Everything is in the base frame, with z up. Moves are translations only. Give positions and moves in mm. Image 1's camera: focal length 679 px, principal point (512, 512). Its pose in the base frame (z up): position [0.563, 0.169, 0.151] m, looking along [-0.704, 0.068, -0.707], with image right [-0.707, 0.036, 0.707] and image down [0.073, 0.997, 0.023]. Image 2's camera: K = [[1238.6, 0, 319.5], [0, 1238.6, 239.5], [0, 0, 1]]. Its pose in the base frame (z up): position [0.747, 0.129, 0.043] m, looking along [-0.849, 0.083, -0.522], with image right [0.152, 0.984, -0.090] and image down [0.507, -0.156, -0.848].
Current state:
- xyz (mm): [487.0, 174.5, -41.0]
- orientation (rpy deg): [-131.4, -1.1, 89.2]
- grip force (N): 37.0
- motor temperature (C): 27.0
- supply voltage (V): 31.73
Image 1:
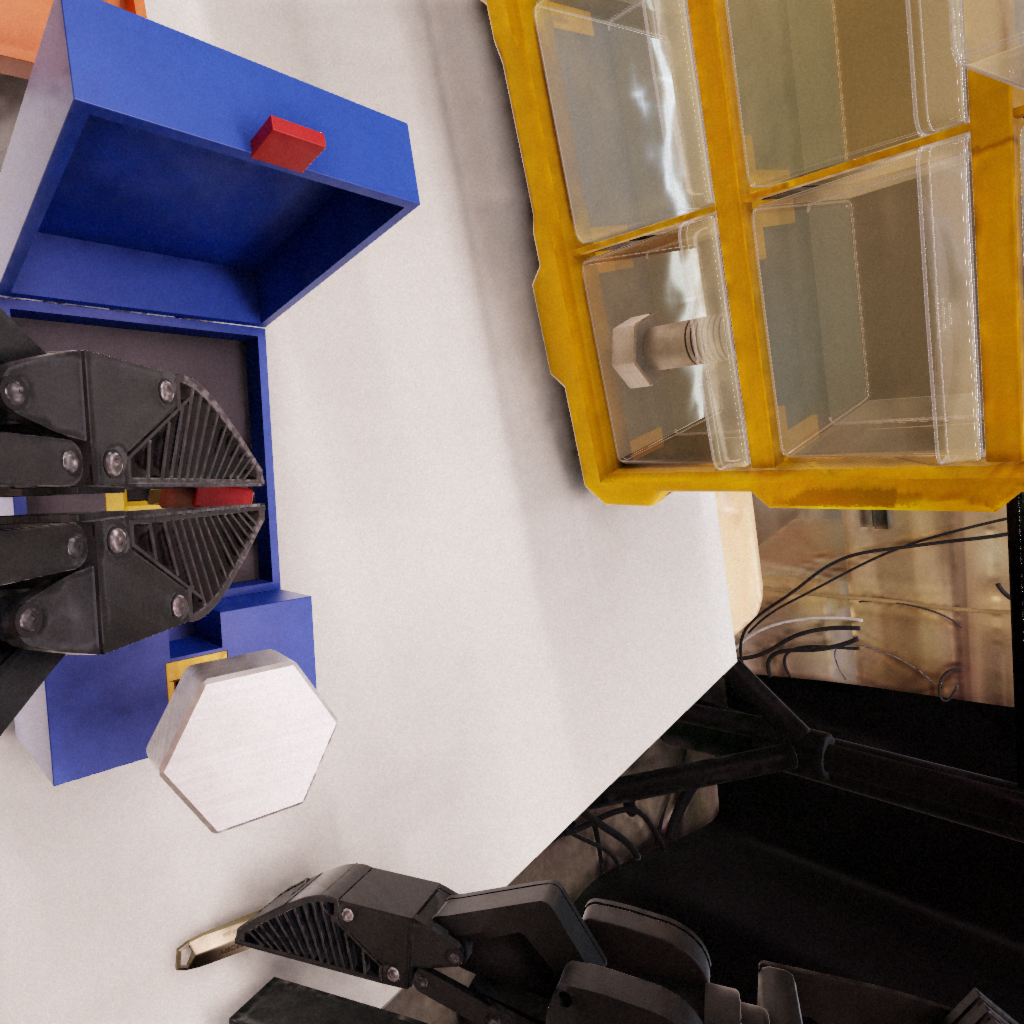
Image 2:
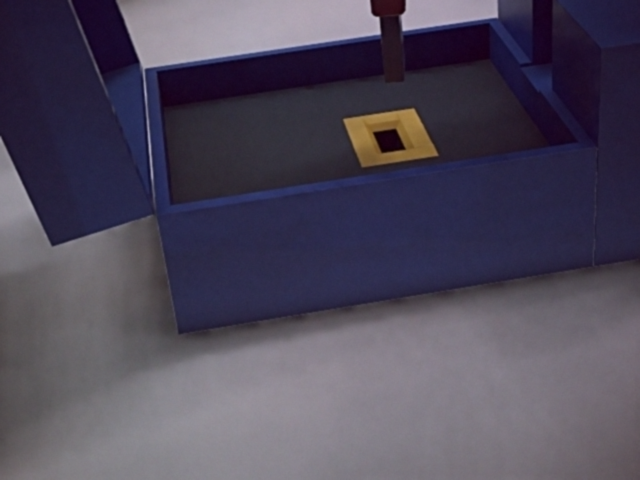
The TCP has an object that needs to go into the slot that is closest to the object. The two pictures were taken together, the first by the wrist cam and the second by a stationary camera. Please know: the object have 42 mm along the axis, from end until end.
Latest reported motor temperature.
27.0 C
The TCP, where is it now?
[487.0, 174.5, -41.0]
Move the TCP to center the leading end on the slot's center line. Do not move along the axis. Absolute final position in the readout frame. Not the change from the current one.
[487.1, 172.1, -41.0]
